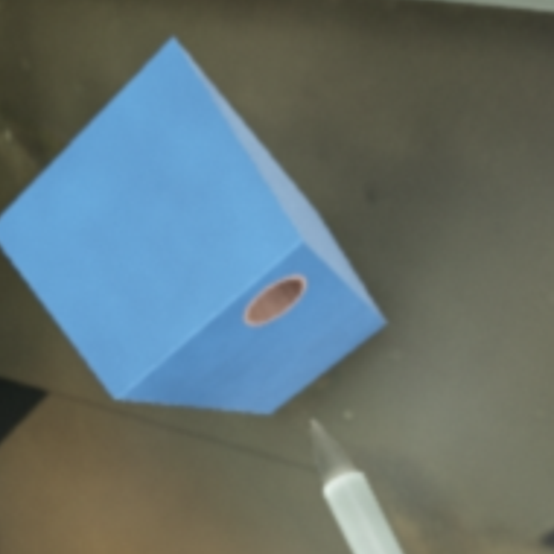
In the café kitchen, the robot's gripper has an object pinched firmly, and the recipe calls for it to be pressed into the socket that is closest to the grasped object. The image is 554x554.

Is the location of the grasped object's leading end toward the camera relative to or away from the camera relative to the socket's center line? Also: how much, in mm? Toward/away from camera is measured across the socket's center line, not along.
Toward, 4.4 mm
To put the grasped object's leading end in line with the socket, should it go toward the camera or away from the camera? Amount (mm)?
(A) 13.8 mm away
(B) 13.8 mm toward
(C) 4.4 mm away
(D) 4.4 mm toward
C
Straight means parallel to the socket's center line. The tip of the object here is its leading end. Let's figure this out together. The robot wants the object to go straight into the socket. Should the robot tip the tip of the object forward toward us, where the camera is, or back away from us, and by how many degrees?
Forward toward us, 15.5 degrees.
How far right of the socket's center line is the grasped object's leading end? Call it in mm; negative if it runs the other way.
-8.4
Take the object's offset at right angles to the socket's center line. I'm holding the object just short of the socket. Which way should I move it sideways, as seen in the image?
Right.
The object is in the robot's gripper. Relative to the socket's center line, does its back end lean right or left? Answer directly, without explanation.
Left
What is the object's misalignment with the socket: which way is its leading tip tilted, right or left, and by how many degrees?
Right, 7.0 degrees
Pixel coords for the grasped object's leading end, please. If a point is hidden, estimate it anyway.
(311, 420)
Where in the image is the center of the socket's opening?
(275, 301)
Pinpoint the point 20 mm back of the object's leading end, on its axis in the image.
(348, 494)
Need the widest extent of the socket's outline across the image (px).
65 px
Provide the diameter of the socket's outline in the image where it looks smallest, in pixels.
26 px
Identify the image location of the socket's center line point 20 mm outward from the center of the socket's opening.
(325, 377)
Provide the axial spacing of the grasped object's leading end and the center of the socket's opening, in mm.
27.1 mm
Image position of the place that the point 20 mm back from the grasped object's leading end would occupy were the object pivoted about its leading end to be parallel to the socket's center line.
(360, 492)
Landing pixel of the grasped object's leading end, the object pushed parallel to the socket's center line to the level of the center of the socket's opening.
(241, 315)
